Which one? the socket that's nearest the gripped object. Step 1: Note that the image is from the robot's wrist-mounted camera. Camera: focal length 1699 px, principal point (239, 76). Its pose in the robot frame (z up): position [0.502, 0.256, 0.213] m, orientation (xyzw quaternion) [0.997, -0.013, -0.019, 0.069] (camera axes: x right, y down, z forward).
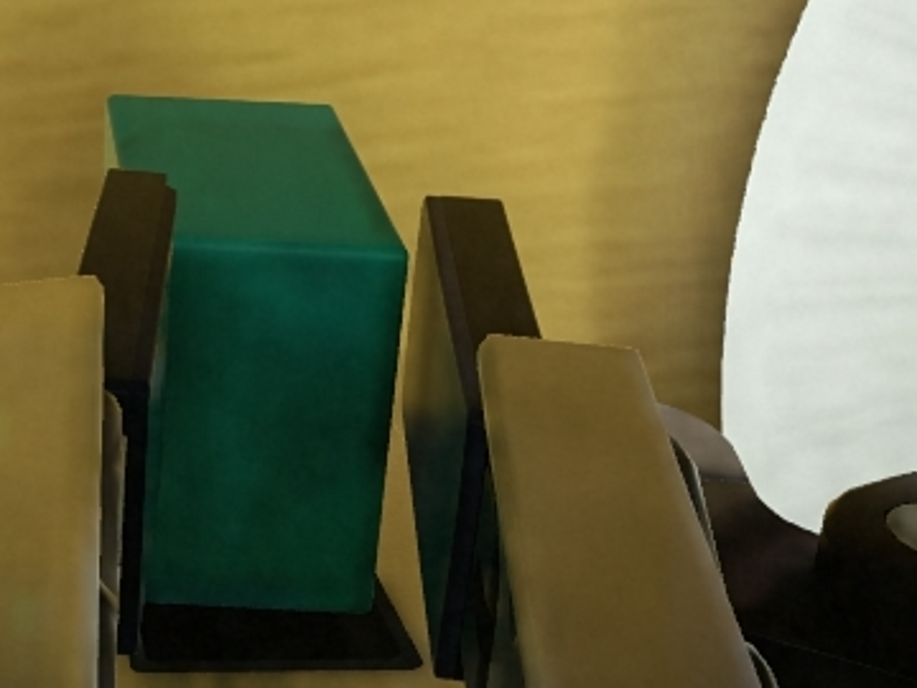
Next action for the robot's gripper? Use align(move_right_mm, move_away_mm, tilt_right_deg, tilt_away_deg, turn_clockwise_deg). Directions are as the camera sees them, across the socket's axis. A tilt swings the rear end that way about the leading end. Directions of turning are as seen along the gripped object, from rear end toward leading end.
align(2.3, 5.9, -3, 14, 0)
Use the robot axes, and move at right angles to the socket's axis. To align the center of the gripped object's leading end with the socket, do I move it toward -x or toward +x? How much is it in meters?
0.0020 m +x
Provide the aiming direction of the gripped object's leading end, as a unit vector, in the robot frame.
[-0.07, -0.97, -0.23]
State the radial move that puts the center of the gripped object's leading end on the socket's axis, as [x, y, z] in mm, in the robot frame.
[2.0, 0.0, -6.0]
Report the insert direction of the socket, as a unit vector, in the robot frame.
[0.00, -1.00, 0.00]
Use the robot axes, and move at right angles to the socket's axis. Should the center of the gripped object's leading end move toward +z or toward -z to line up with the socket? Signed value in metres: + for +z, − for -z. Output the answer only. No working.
-0.0060
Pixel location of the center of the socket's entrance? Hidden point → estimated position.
(247, 583)
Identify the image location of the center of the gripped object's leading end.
(220, 502)
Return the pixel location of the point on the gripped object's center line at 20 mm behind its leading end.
(227, 313)
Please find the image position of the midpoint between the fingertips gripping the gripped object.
(300, 290)
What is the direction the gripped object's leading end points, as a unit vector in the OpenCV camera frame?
[-0.03, 0.93, 0.36]
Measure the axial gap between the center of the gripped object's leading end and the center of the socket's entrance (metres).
0.0107
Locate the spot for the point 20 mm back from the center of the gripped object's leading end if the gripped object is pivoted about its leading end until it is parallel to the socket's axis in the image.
(214, 293)
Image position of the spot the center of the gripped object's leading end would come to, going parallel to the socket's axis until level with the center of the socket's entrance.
(224, 611)
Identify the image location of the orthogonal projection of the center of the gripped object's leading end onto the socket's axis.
(244, 478)
